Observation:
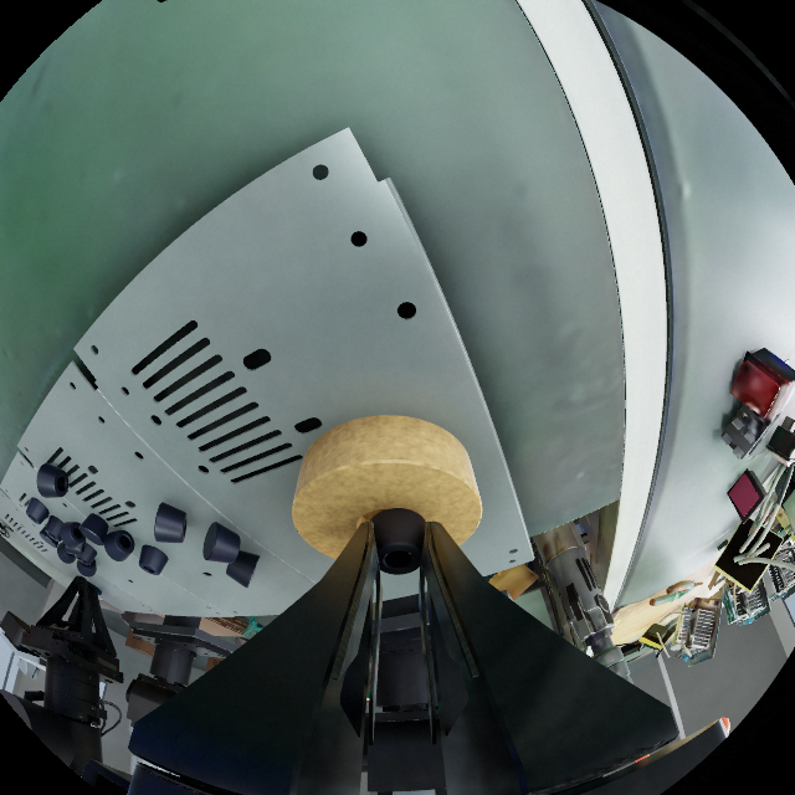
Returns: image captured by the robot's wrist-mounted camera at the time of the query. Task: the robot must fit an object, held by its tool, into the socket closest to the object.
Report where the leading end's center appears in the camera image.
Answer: x=397, y=529
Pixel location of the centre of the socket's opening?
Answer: x=387, y=526
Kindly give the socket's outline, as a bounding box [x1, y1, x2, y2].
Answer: [356, 508, 418, 542]
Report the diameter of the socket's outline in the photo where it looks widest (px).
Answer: 62
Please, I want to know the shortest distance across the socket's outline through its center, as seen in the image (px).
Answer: 33
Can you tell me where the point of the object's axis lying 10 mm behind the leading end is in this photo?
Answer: x=398, y=553
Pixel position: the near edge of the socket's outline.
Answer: x=386, y=508
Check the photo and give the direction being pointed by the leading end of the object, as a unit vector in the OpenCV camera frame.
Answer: [-0.03, -0.38, 0.92]
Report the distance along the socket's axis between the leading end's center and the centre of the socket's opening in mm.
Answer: 3.1 mm
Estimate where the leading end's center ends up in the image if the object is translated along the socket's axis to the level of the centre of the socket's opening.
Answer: x=396, y=521
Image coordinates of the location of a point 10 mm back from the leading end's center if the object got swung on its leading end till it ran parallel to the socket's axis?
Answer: x=398, y=557
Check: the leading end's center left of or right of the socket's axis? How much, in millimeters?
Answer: 2.9 mm right
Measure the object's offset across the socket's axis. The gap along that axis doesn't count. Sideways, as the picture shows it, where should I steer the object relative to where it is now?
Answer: Further left
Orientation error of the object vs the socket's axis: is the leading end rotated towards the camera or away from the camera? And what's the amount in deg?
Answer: 13° away
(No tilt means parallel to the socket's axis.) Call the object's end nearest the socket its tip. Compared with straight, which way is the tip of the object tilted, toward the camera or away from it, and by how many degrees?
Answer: Away from the camera, 13°
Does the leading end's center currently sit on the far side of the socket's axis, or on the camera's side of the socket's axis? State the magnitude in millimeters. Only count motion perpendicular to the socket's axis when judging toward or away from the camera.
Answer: 3.0 mm to the camera's side
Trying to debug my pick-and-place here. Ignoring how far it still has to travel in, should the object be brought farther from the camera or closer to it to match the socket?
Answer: Farther
